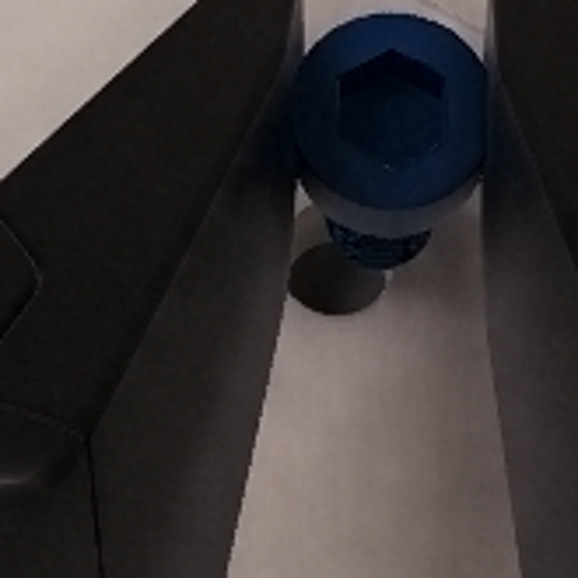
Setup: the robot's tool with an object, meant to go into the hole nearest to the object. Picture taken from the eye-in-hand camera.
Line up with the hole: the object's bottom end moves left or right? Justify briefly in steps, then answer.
Leading end at (379, 216), hole at (336, 256)
Gap along the axis ≈ 5.2 mm
Pushed straight in, it lands at (377, 232)
Its miss has a component of 41.5 px right
Scale that way ≈ 12.79 px/mm
Offset = 41.5 / 12.79 = 3.2 mm
So: left
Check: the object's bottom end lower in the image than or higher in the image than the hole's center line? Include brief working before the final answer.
Leading end at (379, 216), hole at (336, 256)
Gap along the axis ≈ 5.2 mm
Pushed straight in, it lands at (377, 232)
Its miss has a component of 23.5 px toward the top of the picture
Scale that way ≈ 12.57 px/mm
Offset = 23.5 / 12.57 = 1.9 mm
So: higher
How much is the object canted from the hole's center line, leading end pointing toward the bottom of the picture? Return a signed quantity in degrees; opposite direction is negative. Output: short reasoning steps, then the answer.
Leading end at (379, 216)
20 mm back along its center line: (388, 142)
If it were straight, that would be at (387, 141)
The difference has a component of 1.5 px toward the bottom of the picture
At about 14.72 px/mm, that's 1.5 / 14.72 = 0.1 mm
Its back end leans asin(0.1 / 20) = 0° that way
So: 0
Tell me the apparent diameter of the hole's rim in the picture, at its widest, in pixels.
116
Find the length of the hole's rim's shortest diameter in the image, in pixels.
113
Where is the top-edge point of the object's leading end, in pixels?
(378, 163)
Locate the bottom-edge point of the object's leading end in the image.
(380, 270)
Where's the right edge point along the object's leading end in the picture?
(433, 216)
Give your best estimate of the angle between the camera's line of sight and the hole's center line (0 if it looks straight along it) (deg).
13
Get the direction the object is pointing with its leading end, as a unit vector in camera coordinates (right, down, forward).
[0.02, 0.35, 0.93]
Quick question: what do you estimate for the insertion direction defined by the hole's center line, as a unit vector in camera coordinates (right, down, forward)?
[0.02, 0.36, 0.93]
